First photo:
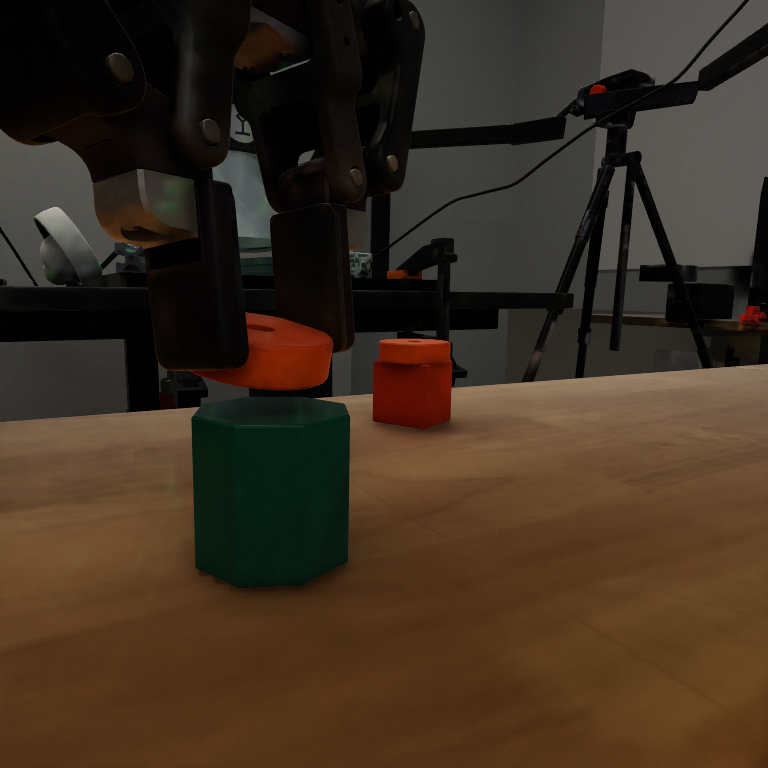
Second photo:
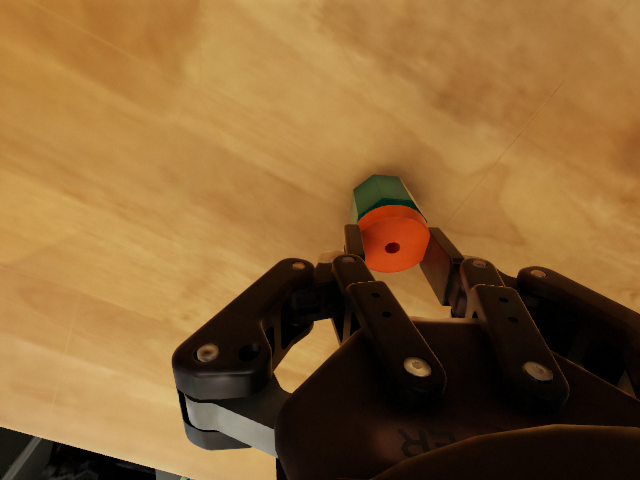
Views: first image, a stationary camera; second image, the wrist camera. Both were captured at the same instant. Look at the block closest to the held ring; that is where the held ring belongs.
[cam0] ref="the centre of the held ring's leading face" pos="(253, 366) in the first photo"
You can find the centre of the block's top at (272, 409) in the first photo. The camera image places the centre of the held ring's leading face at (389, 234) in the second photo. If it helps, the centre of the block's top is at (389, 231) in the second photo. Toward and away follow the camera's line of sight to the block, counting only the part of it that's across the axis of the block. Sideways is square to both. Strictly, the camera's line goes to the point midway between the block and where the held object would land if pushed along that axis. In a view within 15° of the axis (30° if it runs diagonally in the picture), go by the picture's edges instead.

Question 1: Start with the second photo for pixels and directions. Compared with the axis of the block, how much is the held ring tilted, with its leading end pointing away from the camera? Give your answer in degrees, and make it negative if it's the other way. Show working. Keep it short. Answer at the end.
If it were straight, the held ring would be seen about 31° from end-on
It's seen about 41° from end-on
Its rear end leans 41 - 31 = 10° further from the camera, so its leading end points nearer to the camera
Answer: -10
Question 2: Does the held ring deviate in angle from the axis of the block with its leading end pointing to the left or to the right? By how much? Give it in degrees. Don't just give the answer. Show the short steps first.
Leading end at (389, 234)
10 mm back along its center line: (392, 247)
If it were straight, that would be at (393, 244)
The difference has a component of 1.9 px to the left
At about 2.13 px/mm, that's 1.9 / 2.13 = 0.9 mm
Its rear end leans asin(0.9 / 10) = 5° that way, so its leading end points to the right
Answer: 5° right
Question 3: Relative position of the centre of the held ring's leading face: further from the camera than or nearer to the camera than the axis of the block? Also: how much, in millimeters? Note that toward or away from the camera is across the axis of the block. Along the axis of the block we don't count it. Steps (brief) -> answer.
The second photo: leading end at (389, 234), block at (389, 231)
The first photo: leading end at (253, 366), block at (272, 409)
Let g be the gap along the axis, d the offset away from the second photo's camera, and s the offset to the right in the second photo
s ≈ -0.6 mm
In the second photo it looks 1.2 mm out along the axis: 0.5 g + 0.86 d = 1.2
In the first photo it looks 10.4 mm out along the axis: 0.98 g - 0.06 d + 0.18 s = 10.4
Solving: g = 10.4 mm, d = -4.7 mm
Answer: 4.7 mm nearer
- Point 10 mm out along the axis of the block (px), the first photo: (272, 369)
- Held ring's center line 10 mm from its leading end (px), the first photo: (258, 327)
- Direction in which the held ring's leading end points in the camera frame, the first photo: [-0.19, 0.95, 0.26]
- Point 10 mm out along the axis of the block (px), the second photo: (393, 240)
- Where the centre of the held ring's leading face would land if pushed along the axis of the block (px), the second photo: (386, 224)
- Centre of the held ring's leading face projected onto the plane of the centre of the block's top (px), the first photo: (253, 408)
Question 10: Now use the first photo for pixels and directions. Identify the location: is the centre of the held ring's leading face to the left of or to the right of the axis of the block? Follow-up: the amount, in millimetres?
4.6 mm left
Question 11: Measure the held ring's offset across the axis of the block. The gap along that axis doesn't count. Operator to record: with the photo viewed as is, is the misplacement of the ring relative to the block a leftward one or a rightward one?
Leftward
